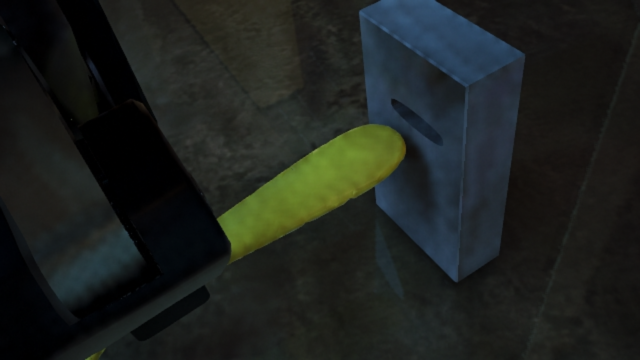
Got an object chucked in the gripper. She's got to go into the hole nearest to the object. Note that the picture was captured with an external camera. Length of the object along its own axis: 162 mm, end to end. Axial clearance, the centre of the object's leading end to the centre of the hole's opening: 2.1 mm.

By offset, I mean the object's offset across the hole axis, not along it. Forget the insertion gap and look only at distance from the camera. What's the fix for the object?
Move it toward the camera.
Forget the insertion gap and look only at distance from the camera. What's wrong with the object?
Too far from the camera.
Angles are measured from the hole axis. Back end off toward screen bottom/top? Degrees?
Toward screen bottom, 3.8°
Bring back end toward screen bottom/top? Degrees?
Toward screen top, 3.8°
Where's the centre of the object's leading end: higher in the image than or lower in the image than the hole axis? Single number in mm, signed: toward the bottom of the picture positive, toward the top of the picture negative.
1
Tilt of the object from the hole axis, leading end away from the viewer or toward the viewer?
Toward
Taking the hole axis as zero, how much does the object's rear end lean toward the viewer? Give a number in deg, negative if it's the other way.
-6.3
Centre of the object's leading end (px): (398, 133)
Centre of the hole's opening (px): (416, 121)
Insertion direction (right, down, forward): [0.84, -0.46, 0.30]
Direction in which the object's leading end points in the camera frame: [0.83, -0.53, 0.19]
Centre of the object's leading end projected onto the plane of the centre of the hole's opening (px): (404, 130)
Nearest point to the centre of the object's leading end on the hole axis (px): (410, 124)
